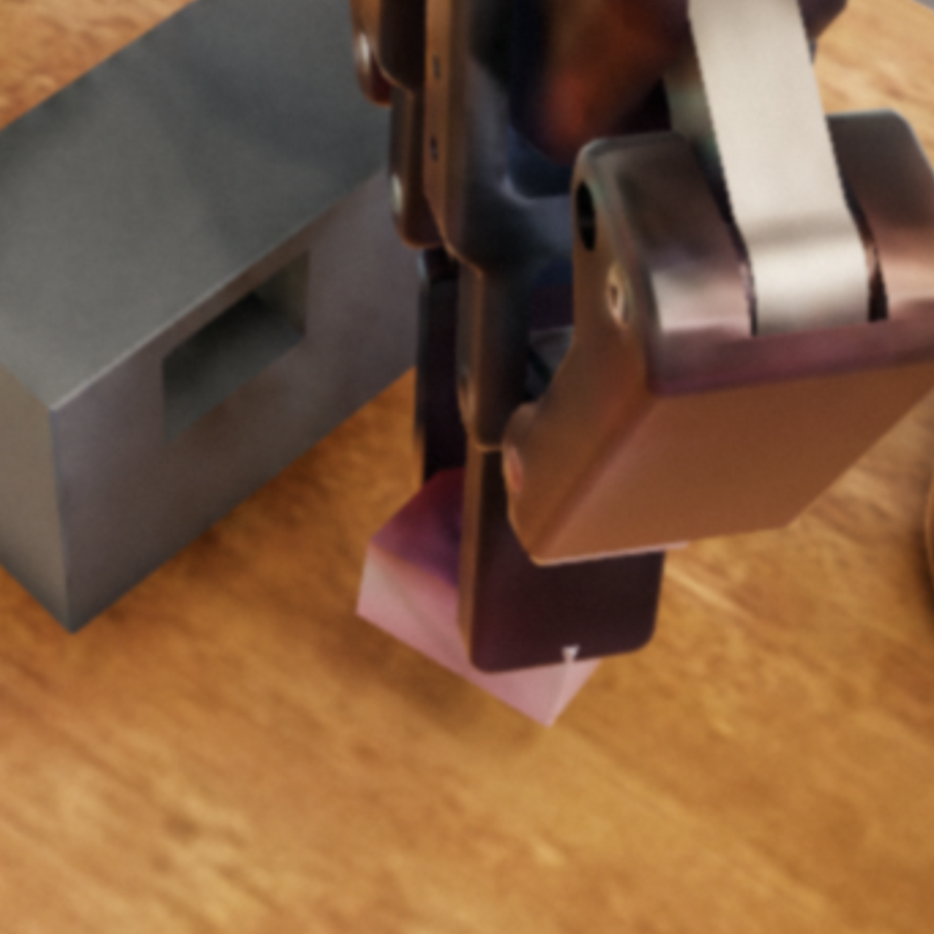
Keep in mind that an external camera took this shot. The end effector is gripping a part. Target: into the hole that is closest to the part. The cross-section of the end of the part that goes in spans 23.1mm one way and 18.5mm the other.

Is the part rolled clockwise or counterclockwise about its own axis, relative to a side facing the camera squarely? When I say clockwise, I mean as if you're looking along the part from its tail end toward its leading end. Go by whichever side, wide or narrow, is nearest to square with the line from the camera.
Clockwise

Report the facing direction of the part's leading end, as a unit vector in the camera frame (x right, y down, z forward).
[-0.77, -0.58, 0.28]

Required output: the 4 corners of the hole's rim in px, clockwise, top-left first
[161, 357], [309, 246], [305, 337], [164, 445]

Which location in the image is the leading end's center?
[424, 515]

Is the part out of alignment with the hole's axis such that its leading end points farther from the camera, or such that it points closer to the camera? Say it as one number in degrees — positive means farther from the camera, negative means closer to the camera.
-4

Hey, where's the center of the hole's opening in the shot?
[236, 347]

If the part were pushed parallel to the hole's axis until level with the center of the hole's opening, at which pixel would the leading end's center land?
[242, 351]

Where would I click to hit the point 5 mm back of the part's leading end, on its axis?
[456, 540]

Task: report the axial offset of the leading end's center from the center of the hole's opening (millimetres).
32.1 mm

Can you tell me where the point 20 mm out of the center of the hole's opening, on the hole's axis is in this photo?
[349, 448]

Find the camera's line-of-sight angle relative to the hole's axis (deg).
66°

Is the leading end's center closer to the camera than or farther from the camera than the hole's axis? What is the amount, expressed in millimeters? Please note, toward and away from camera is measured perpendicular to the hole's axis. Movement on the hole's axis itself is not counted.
Farther, 2.4 mm

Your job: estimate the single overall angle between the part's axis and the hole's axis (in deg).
6°
